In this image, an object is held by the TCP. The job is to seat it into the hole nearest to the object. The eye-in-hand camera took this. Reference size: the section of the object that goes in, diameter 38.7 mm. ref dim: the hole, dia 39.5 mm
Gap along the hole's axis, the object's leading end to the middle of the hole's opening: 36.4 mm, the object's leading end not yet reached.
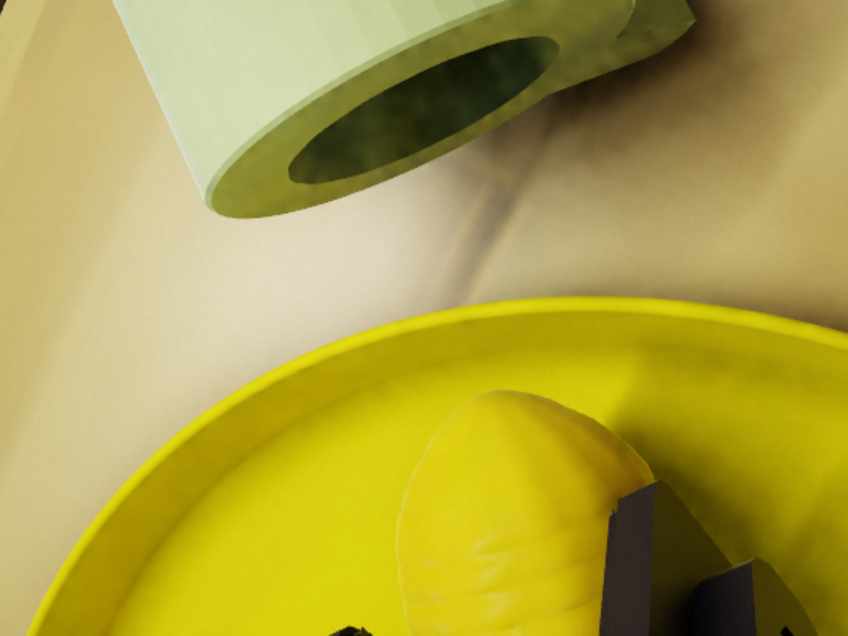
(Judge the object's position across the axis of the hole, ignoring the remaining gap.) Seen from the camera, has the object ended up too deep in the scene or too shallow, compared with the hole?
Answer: Too deep

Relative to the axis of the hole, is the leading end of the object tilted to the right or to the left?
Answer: Right

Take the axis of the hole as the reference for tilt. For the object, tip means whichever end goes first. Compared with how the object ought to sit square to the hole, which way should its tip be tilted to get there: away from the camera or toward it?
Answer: Away from the camera

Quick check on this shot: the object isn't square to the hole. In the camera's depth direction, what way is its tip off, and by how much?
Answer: Toward the camera, 2°
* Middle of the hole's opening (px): (424, 114)
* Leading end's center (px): (482, 394)
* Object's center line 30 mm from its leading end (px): (555, 609)
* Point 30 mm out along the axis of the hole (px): (523, 319)
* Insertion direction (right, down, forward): [-0.43, -0.90, 0.11]
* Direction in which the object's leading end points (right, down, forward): [-0.32, -0.95, 0.08]
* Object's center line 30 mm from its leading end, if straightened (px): (581, 600)
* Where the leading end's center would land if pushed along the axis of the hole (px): (368, 155)
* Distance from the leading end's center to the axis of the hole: 11.5 mm
